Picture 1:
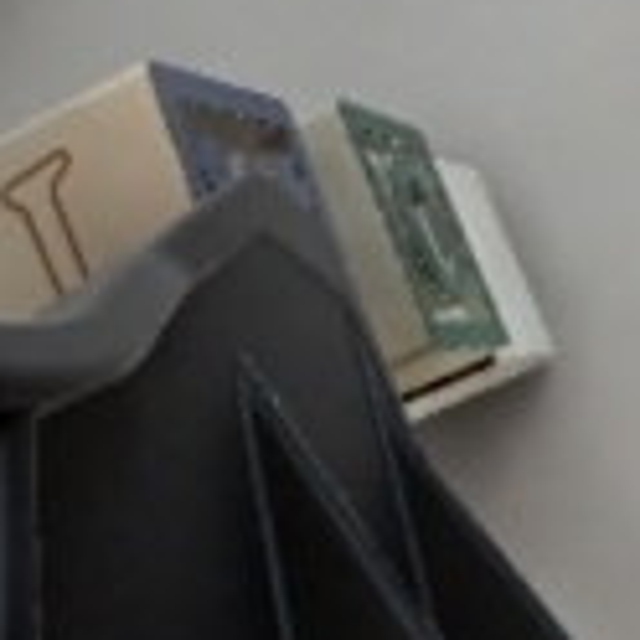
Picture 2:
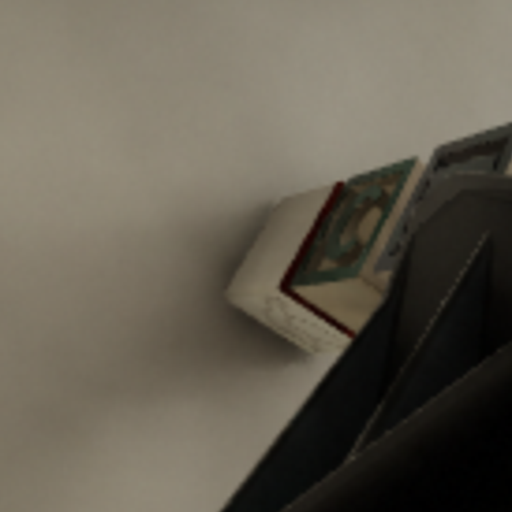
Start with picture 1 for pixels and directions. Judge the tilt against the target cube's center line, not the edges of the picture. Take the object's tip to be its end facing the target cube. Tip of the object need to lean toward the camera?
No

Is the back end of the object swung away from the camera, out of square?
Yes

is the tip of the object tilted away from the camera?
no

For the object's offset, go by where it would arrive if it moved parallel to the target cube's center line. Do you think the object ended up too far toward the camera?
No

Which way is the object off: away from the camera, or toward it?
away

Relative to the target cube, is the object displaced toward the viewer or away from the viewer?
Away from the viewer

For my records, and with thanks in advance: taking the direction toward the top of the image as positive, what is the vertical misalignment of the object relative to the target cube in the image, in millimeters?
-2 mm

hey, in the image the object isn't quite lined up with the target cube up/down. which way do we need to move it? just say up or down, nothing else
up

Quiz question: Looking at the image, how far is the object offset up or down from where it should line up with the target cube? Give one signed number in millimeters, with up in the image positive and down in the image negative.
-2 mm
